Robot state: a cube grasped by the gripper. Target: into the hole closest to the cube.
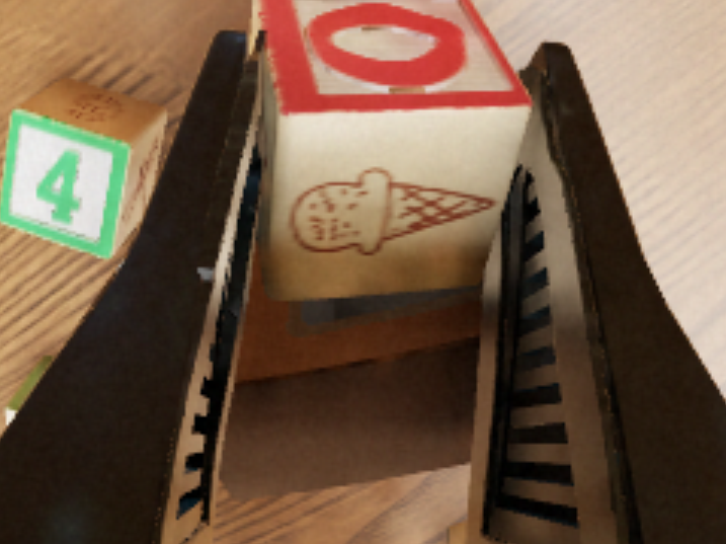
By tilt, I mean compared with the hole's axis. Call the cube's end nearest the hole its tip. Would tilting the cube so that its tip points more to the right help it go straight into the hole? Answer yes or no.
yes

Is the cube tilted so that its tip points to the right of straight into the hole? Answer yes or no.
no

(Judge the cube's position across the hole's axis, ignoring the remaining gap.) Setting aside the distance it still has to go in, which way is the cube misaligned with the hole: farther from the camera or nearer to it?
Nearer

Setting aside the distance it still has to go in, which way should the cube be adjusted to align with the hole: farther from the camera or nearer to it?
Farther

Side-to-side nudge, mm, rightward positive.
6.8 mm

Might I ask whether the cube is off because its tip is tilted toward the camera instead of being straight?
No

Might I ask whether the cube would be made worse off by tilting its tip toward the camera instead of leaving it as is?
No

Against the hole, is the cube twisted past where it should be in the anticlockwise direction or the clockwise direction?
anticlockwise

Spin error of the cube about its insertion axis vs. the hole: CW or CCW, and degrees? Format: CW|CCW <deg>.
CCW 10

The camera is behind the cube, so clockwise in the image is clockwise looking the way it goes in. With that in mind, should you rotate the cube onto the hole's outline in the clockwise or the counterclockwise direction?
Rotate it in the clockwise direction.

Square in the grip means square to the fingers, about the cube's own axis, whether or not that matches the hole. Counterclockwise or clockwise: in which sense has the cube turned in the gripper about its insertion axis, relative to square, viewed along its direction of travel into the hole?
Counterclockwise
